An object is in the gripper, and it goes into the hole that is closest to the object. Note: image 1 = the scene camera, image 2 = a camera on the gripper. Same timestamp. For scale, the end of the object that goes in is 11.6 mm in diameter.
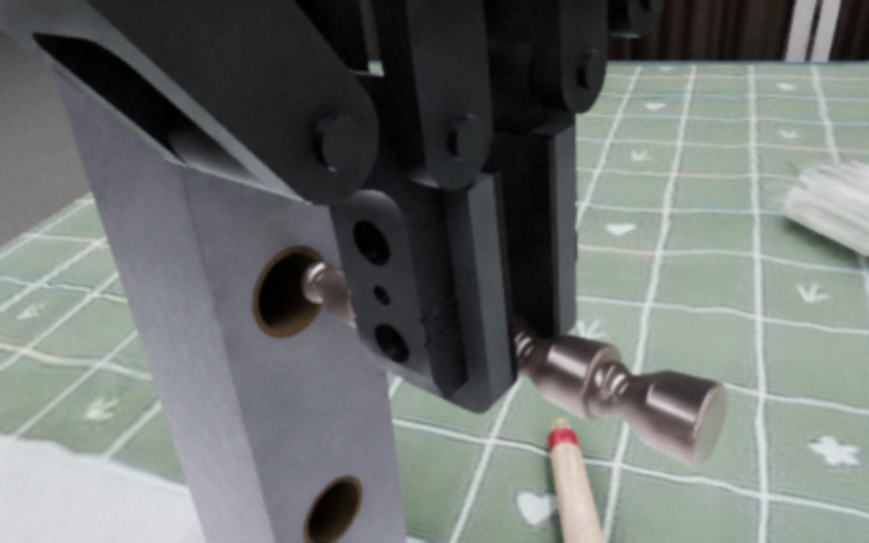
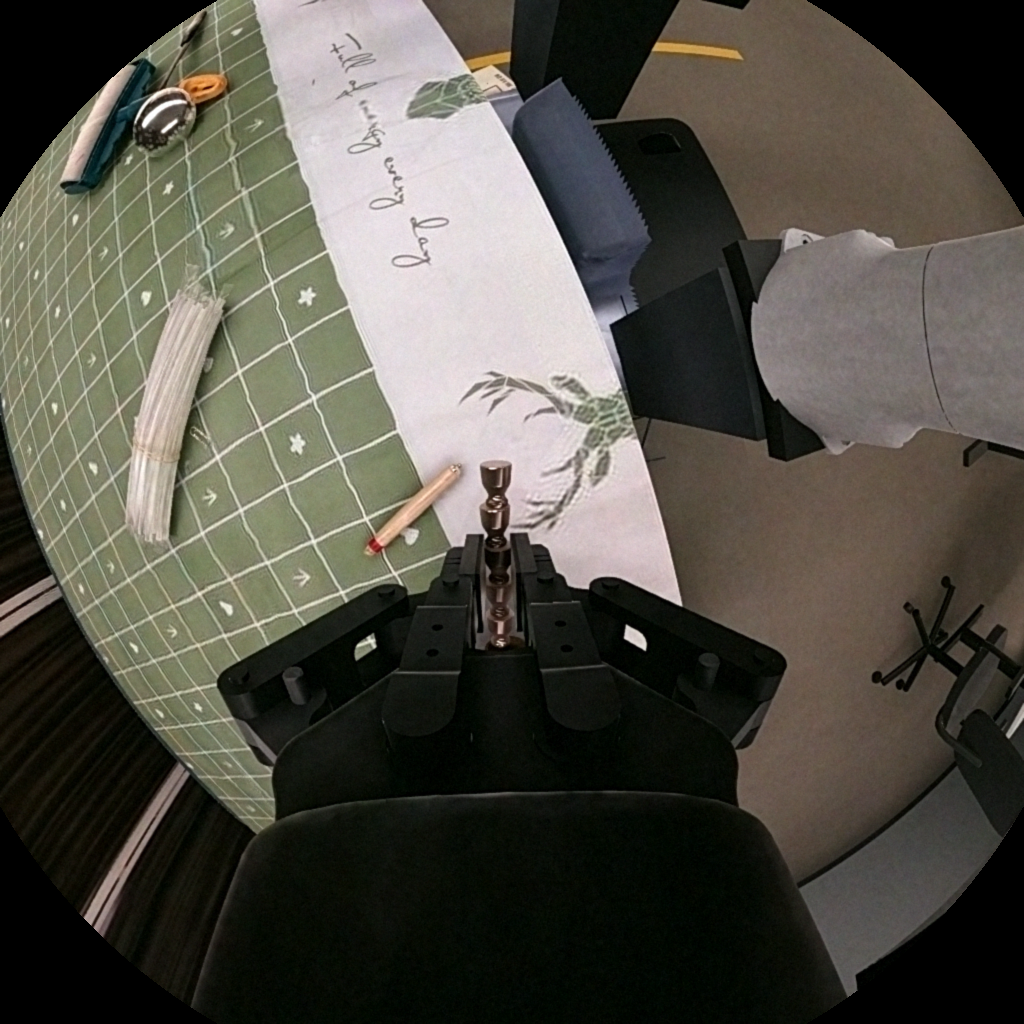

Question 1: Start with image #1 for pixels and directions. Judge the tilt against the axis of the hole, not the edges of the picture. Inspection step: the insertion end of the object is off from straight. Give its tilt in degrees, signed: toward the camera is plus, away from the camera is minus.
-3°
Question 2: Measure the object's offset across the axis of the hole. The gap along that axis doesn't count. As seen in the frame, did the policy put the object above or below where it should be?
Above
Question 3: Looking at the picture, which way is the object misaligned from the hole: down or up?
Up
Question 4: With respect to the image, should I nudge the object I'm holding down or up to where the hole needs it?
down
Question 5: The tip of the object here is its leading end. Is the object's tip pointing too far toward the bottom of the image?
Yes
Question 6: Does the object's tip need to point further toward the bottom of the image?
No
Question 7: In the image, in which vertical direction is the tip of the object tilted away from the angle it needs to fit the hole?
Down
